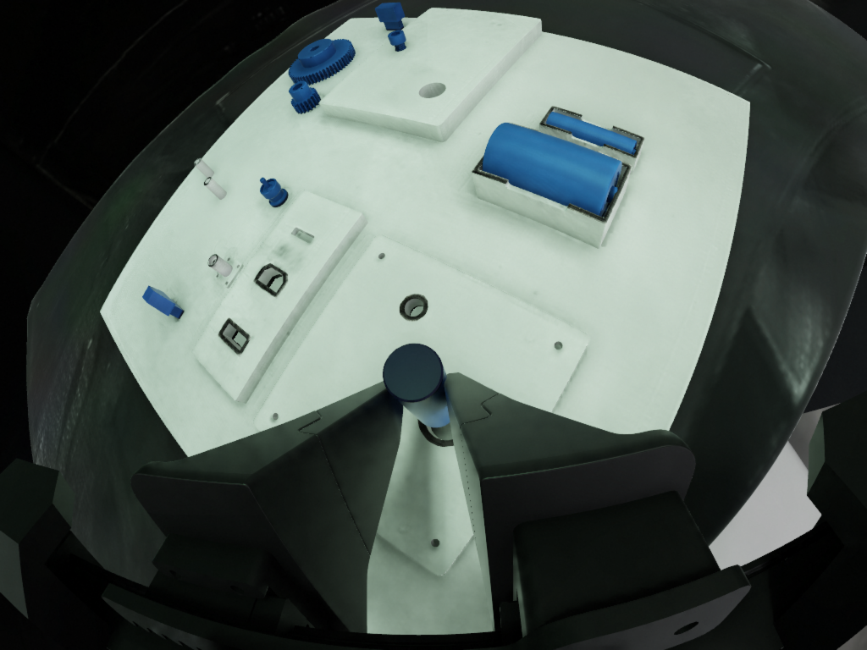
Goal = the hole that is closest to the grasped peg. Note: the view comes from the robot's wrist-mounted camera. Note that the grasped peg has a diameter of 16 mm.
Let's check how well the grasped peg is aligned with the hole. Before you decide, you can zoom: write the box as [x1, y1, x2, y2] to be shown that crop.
[360, 350, 500, 490]
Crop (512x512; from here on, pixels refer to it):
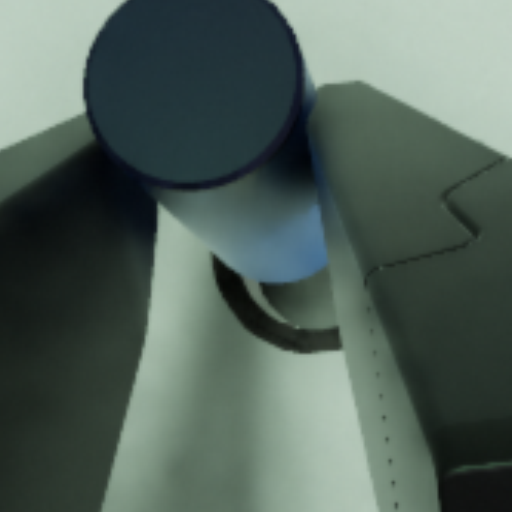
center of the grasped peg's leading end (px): [278, 208]
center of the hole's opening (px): [315, 249]
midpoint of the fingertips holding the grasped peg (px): [252, 131]
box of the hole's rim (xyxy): [236, 169, 395, 329]
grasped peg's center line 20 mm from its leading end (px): [250, 167]
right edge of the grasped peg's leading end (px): [354, 206]
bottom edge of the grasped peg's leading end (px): [277, 284]
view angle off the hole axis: 13°
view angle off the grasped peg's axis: 13°
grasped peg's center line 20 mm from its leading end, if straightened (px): [229, 178]
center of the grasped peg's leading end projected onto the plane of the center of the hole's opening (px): [286, 213]
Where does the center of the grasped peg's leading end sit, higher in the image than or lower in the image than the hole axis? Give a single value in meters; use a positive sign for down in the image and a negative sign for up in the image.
-0.004
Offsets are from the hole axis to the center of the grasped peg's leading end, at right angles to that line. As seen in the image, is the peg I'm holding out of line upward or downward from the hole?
upward
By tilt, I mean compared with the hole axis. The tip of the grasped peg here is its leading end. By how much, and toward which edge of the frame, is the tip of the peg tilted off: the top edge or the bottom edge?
3° toward the bottom edge
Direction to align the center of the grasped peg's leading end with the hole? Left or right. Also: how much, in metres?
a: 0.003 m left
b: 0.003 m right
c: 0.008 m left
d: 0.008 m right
b
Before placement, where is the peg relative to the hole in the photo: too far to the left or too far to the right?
It's too far to the left.
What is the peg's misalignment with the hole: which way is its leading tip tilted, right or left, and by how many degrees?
Left, 6 degrees
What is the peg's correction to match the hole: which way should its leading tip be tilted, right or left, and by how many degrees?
Right, 6 degrees
